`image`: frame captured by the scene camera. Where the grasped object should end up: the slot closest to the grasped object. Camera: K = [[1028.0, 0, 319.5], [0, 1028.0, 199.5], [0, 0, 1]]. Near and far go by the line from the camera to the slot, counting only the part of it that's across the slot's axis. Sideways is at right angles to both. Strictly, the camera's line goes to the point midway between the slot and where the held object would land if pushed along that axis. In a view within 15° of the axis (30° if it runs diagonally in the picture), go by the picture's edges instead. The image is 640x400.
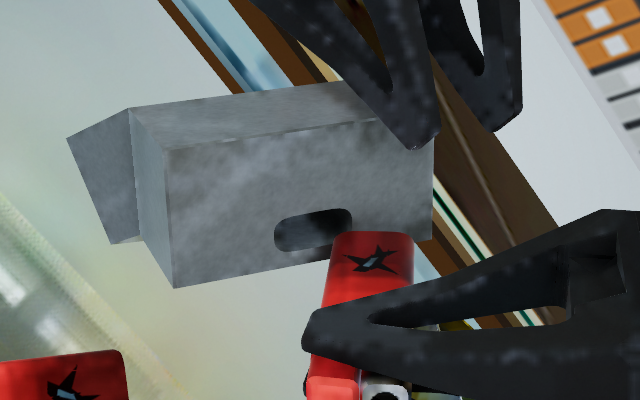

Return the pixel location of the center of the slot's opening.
(313, 230)
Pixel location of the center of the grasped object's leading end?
(373, 244)
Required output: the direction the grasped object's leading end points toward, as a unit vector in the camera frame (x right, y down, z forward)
[0.09, -0.38, 0.92]
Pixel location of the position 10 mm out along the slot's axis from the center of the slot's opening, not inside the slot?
(327, 243)
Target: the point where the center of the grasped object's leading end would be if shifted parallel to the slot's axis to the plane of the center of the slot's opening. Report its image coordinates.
(366, 238)
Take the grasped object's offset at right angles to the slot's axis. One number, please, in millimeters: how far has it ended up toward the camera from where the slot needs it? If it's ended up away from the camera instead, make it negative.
-15.2 mm
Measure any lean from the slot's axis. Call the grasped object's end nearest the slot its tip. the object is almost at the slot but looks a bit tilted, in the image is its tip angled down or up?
its tip is angled up.
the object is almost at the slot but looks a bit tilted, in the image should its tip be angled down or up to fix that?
its tip should be angled down.
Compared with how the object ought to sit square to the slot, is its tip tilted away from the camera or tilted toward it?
Away from the camera
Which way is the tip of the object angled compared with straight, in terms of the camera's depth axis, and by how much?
Away from the camera, 18.6°
